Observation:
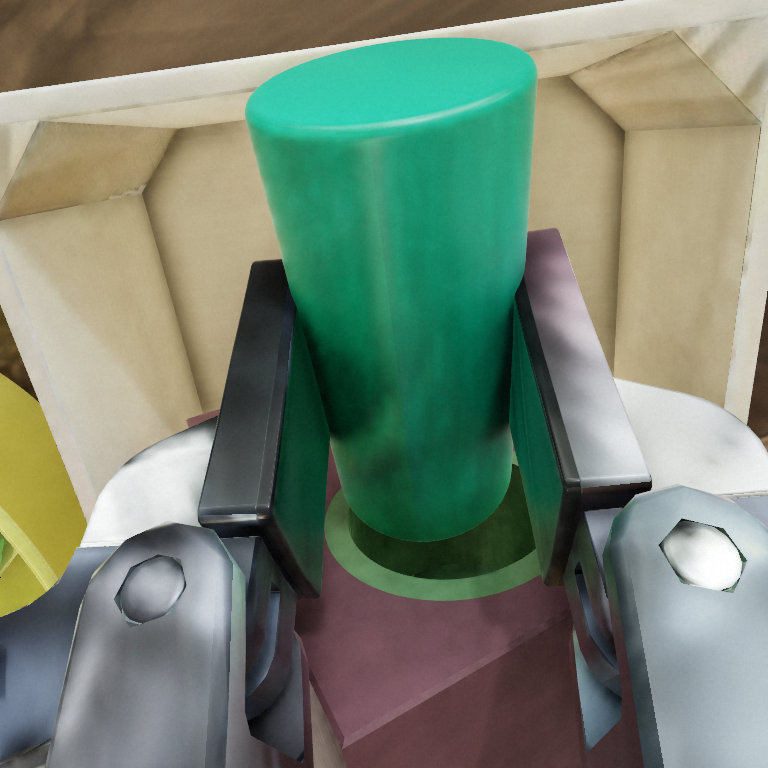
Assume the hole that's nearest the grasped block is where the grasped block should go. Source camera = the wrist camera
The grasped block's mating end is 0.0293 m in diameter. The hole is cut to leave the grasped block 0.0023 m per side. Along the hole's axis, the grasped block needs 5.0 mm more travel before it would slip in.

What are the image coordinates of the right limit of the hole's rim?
(551, 497)
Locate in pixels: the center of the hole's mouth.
(448, 506)
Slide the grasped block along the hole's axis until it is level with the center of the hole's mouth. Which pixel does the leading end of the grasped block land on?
(427, 493)
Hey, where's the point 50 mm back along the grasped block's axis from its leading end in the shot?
(388, 184)
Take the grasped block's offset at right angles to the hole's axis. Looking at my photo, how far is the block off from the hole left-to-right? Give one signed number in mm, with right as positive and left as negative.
-3.3 mm
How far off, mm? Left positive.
3.3 mm
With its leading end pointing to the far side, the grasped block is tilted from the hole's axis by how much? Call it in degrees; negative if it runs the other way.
+19
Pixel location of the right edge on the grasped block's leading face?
(510, 461)
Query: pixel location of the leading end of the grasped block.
(424, 469)
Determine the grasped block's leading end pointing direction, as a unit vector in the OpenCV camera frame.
[0.13, 0.73, 0.67]
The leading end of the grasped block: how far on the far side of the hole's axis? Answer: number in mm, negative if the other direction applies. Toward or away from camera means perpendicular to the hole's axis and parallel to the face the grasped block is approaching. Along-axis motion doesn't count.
+4.1
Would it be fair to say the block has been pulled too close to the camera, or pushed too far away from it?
pushed
